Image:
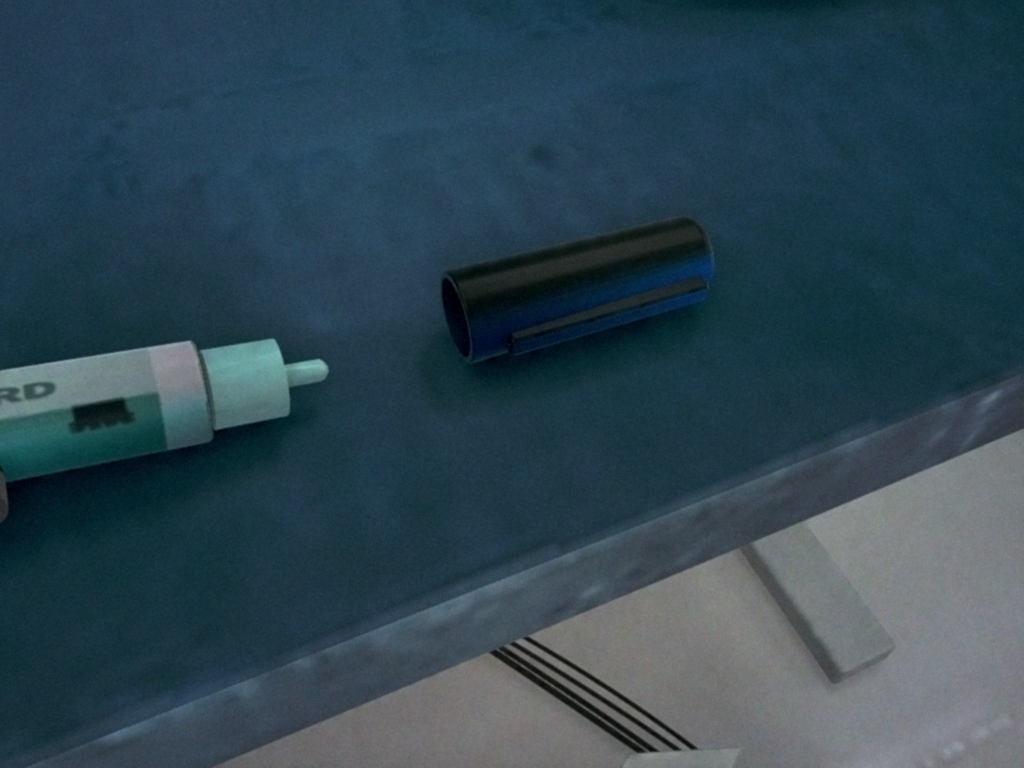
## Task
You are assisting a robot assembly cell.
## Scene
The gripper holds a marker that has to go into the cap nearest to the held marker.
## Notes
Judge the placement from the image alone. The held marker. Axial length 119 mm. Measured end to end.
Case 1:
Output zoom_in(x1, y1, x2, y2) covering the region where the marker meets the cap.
zoom_in(0, 10, 610, 620)
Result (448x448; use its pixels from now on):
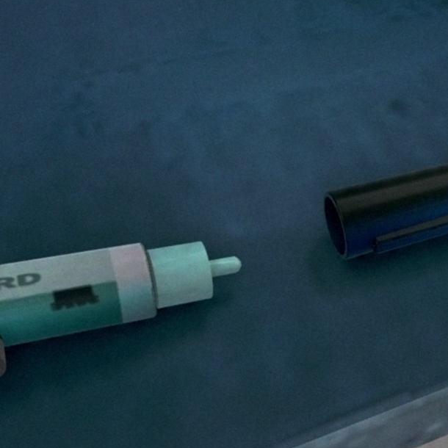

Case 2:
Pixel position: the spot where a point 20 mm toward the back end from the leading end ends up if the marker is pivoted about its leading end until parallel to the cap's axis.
[149, 288]

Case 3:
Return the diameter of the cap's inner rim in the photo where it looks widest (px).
60 px

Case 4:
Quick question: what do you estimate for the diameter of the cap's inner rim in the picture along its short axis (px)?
14 px

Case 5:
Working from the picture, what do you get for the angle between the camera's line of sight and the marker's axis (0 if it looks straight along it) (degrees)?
77.7°

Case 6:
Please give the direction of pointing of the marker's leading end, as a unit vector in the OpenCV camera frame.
[0.91, -0.18, 0.38]

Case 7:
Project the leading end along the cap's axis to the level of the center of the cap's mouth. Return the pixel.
[337, 236]

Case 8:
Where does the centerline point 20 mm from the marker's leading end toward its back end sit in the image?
[148, 279]

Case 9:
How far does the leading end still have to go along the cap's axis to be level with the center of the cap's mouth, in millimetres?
22.8 mm

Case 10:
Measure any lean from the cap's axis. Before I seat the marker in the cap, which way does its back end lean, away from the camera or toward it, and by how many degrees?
Toward the camera, by 6.9 degrees.

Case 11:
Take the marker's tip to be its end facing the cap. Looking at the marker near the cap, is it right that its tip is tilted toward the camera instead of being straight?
No

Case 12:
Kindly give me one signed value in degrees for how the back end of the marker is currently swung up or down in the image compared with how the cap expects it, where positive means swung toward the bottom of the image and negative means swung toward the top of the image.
-5.5°

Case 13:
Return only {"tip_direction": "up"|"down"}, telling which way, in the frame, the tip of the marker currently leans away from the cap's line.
{"tip_direction": "down"}

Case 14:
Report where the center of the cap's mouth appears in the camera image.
[334, 225]

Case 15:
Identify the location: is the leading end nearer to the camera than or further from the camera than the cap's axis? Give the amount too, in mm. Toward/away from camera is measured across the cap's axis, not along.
Further, 0.2 mm

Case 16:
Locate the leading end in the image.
[240, 263]

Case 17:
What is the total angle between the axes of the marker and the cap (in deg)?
8.8°
